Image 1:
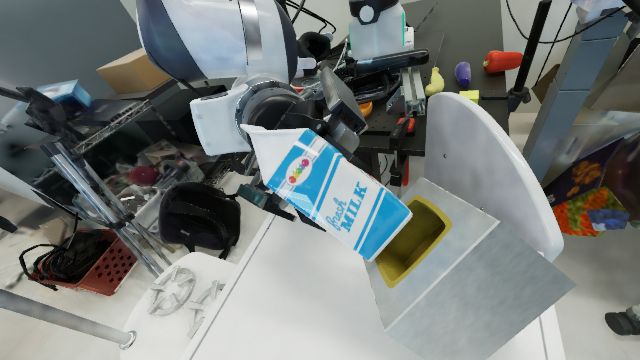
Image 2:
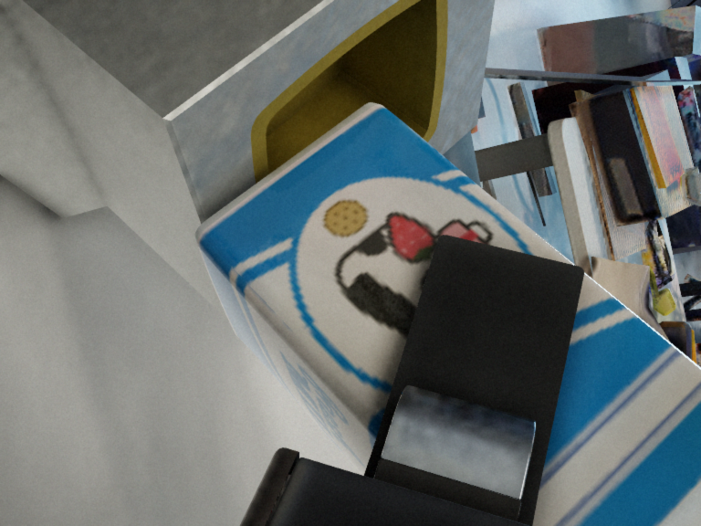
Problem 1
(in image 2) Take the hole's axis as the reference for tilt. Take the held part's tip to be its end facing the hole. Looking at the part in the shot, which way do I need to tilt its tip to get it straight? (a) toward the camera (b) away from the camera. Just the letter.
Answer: a

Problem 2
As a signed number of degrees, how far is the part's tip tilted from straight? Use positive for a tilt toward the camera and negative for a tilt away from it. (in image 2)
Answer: -2°

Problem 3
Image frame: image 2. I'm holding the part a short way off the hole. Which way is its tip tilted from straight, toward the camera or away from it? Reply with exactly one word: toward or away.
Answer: away

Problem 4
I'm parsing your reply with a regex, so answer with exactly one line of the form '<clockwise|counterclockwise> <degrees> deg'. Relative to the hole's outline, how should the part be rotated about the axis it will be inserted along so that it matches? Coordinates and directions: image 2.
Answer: clockwise 2 deg

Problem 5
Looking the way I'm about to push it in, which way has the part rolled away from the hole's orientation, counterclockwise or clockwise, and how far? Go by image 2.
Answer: Counterclockwise, 2°.

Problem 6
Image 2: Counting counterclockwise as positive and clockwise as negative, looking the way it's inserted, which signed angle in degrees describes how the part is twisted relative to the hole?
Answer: 2°

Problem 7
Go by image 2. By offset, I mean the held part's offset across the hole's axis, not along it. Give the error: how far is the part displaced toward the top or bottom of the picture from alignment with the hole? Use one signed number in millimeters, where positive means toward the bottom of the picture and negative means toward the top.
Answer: +20 mm

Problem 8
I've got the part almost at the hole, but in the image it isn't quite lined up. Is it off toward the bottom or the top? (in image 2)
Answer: bottom

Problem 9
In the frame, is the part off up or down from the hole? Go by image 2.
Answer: down

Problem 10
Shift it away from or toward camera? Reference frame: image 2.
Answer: Away

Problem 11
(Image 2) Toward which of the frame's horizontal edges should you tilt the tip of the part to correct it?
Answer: Toward the bottom edge

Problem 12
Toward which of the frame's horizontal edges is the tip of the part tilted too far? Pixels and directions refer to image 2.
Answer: Toward the top edge

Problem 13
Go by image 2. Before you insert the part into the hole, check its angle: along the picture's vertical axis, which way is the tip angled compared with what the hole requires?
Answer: Up
